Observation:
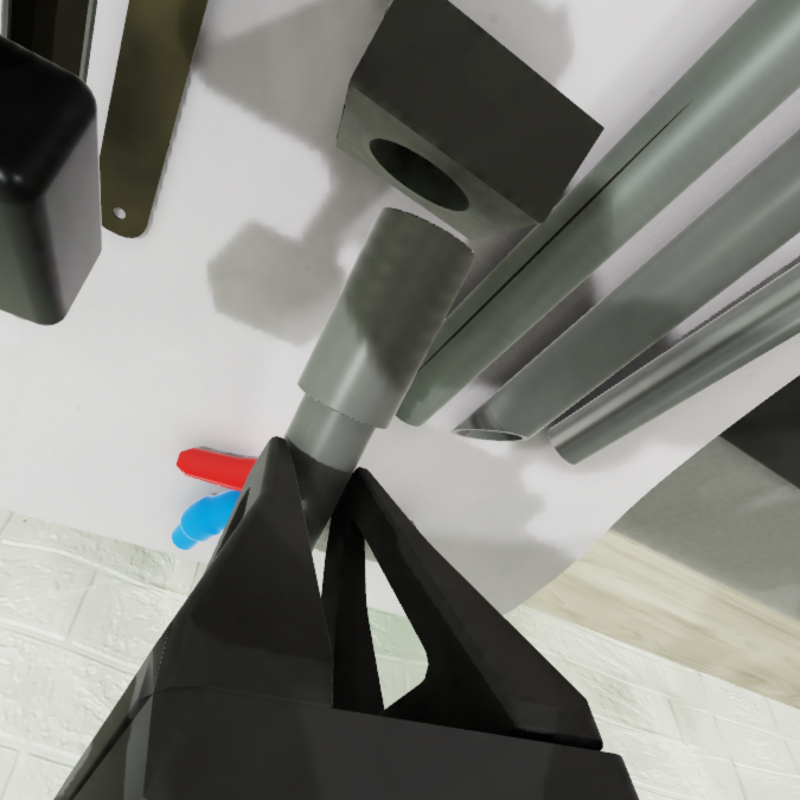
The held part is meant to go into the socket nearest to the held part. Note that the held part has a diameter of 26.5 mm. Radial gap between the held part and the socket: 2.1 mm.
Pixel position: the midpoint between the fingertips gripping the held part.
(311, 467)
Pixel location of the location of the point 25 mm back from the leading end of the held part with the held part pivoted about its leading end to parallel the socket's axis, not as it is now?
(375, 322)
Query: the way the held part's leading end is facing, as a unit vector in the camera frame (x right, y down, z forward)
[0.45, -0.88, -0.15]
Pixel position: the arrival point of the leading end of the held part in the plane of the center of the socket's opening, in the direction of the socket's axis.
(456, 187)
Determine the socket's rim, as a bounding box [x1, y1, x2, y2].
[369, 138, 469, 211]
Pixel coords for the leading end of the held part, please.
(427, 234)
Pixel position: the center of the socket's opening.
(418, 177)
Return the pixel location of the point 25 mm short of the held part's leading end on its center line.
(382, 326)
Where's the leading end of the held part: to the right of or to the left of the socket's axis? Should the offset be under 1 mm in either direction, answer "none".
Right
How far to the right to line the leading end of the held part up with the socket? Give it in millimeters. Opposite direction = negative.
-9
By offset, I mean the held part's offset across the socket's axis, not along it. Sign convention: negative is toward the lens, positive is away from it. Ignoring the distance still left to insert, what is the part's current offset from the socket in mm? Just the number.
-11
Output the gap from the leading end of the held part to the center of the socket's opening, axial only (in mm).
13 mm
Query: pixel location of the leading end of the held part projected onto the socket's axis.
(392, 221)
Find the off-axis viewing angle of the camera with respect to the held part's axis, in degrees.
78 degrees
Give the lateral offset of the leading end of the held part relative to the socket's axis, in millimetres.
14 mm
